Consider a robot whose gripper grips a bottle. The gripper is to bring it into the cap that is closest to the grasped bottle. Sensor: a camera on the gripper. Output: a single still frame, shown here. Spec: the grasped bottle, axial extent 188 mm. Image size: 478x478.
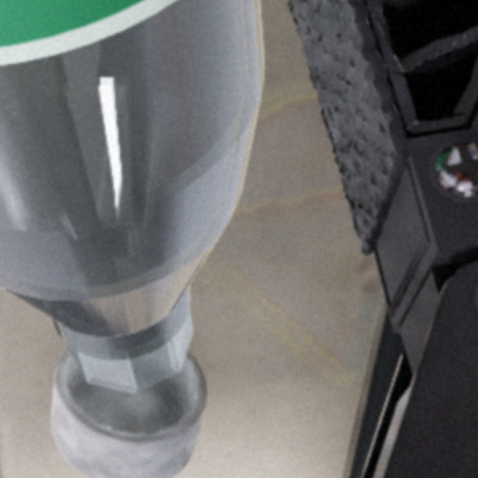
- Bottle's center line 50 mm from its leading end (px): (82, 154)
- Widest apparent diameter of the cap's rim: 135 px
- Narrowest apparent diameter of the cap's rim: 102 px
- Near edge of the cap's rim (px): (122, 432)
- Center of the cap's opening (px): (131, 378)
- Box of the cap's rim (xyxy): [66, 329, 197, 433]
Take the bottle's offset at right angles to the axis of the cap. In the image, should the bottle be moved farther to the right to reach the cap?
Yes
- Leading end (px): (129, 339)
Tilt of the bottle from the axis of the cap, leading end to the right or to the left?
Right
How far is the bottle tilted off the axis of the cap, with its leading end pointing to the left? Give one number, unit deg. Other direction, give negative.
-13
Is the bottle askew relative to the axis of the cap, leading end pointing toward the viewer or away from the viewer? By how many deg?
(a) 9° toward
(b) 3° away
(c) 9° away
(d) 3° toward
c
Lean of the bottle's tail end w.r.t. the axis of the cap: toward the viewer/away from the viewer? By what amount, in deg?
Toward, 9°
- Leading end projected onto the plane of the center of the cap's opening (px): (125, 363)
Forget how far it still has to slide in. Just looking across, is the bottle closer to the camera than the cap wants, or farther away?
farther away
